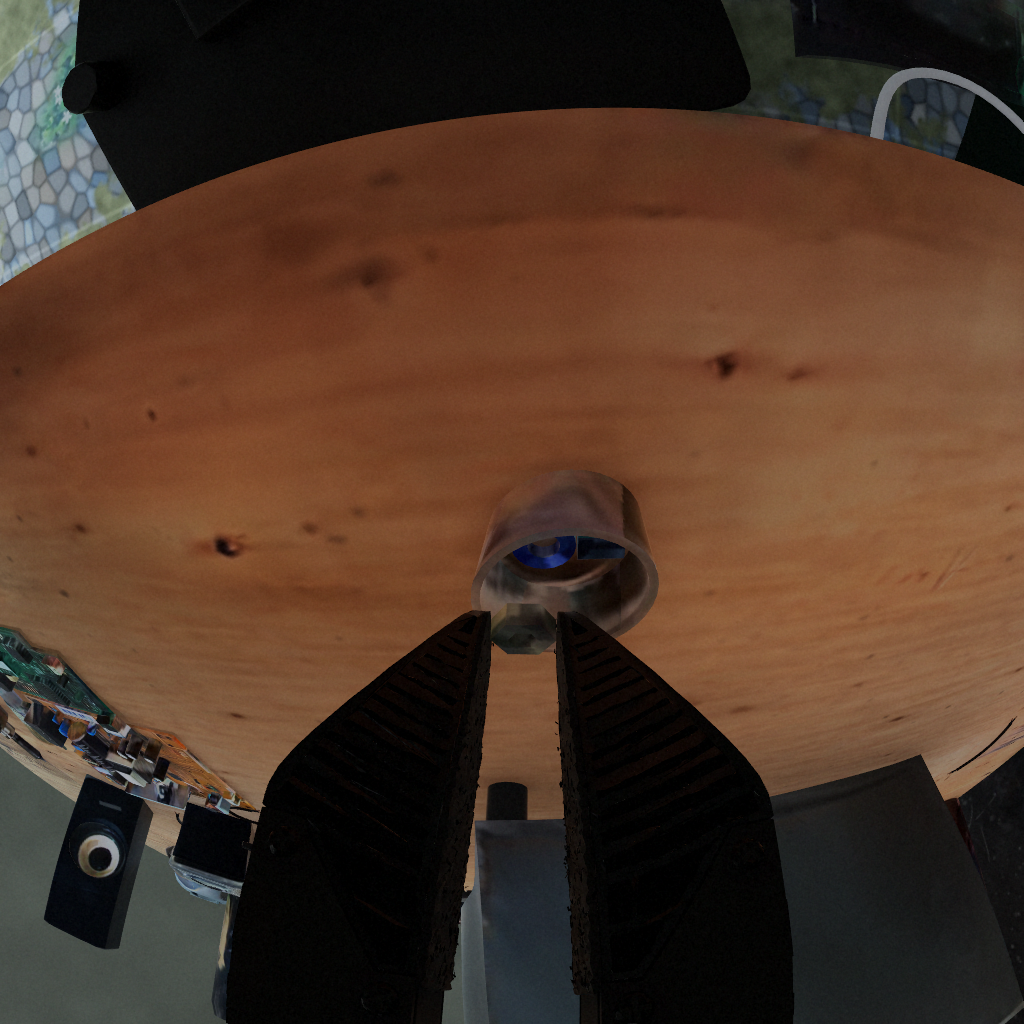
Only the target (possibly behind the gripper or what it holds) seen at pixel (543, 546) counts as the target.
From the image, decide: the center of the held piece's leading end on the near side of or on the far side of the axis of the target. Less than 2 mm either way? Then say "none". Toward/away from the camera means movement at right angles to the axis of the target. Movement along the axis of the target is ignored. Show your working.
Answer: Leading end at (523, 619), target at (543, 546)
Gap along the axis ≈ 26.7 mm
Pushed straight on, it lands at (523, 531)
Its miss has a component of 15.9 px to the near side
Scale that way ≈ 3.03 px/mm
Offset = 15.9 / 3.03 = 5.2 mm
=> near side

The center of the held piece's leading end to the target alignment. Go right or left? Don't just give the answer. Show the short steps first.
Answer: Leading end at (523, 619), target at (543, 546)
Gap along the axis ≈ 26.7 mm
Pushed straight on, it lands at (523, 531)
Its miss has a component of 19.6 px left
Scale that way ≈ 4.14 px/mm
Offset = 19.6 / 4.14 = 4.7 mm
=> right

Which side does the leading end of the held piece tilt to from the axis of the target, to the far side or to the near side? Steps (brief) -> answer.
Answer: Leading end at (523, 619)
10 mm back along its center line: (522, 662)
If it were straight, that would be at (523, 660)
The difference has a component of 2.5 px to the far side
At about 2.88 px/mm, that's 2.5 / 2.88 = 0.9 mm
Its rear end leans asin(0.9 / 10) = 5° that way, so its leading end points to the near side
=> near side

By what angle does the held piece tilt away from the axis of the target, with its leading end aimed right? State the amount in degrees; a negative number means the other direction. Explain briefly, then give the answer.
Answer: Leading end at (523, 619)
10 mm back along its center line: (522, 662)
If it were straight, that would be at (523, 660)
The difference has a component of 1.2 px left
At about 5.25 px/mm, that's 1.2 / 5.25 = 0.2 mm
Its rear end leans asin(0.2 / 10) = 1° that way, so its leading end points right
=> 1
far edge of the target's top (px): (543, 569)
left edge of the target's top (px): (511, 547)
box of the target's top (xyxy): [511, 522, 576, 568]
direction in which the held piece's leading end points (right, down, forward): [0.04, -0.71, 0.71]
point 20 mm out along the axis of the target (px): (546, 609)
